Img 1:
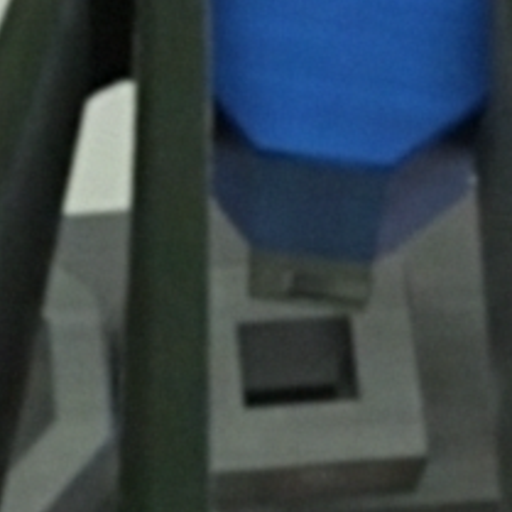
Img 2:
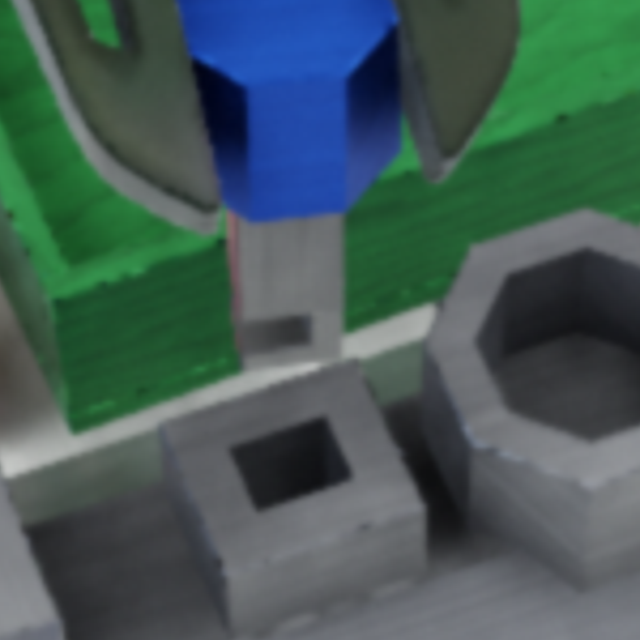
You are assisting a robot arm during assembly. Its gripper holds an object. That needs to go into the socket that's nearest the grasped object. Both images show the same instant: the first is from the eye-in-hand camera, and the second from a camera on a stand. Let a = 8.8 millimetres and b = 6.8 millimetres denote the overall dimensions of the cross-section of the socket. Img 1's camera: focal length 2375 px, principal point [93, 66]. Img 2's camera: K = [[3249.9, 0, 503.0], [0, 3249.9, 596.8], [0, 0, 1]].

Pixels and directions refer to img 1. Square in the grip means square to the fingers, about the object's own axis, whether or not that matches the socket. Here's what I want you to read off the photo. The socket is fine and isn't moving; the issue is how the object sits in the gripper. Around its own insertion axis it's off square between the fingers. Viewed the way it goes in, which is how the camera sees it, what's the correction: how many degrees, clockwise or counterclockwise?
7.4 degrees counterclockwise
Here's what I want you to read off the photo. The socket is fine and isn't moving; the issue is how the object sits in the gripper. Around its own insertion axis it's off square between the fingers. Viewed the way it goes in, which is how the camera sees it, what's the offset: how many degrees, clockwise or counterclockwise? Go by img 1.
7.4 degrees clockwise
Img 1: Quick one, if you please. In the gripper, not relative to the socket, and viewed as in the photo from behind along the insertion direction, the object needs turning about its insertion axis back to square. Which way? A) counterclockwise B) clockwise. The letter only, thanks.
A
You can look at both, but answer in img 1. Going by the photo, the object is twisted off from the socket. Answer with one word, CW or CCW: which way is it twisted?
CW
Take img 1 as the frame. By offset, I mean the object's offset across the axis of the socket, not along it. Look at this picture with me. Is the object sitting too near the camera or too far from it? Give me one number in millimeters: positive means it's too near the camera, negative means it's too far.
-0.7 mm
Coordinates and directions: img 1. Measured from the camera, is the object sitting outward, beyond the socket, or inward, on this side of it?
Outward
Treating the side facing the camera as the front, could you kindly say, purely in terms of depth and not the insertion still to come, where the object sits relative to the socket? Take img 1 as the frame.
Behind it
